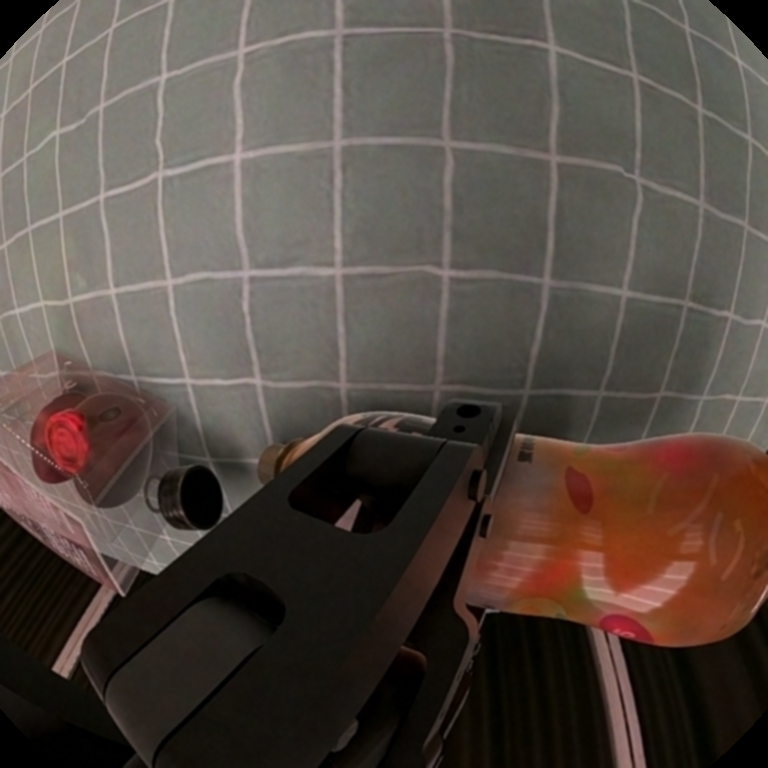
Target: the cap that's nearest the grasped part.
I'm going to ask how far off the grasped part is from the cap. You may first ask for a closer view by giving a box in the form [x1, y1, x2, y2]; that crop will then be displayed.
[160, 420, 320, 580]
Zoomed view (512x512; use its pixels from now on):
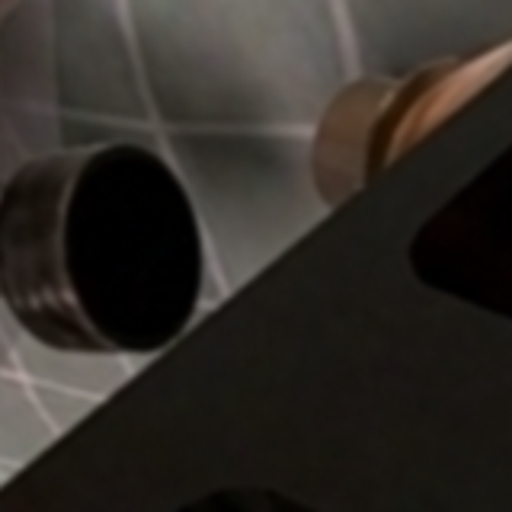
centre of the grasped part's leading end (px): (365, 147)
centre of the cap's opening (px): (137, 248)
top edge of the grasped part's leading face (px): (371, 75)
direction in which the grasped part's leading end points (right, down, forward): [-0.88, -0.06, 0.48]
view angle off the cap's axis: 47°
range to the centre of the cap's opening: 17.3 cm
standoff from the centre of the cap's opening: 32.2 mm
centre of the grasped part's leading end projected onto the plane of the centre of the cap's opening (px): (202, 170)
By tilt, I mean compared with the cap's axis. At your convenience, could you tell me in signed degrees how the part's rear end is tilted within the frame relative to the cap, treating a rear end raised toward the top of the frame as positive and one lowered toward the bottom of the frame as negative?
-19°
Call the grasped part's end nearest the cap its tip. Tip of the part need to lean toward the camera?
Yes
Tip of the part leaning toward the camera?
No
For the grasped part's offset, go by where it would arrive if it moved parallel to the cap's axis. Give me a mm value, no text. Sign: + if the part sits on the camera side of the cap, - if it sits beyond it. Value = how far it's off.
-18.3
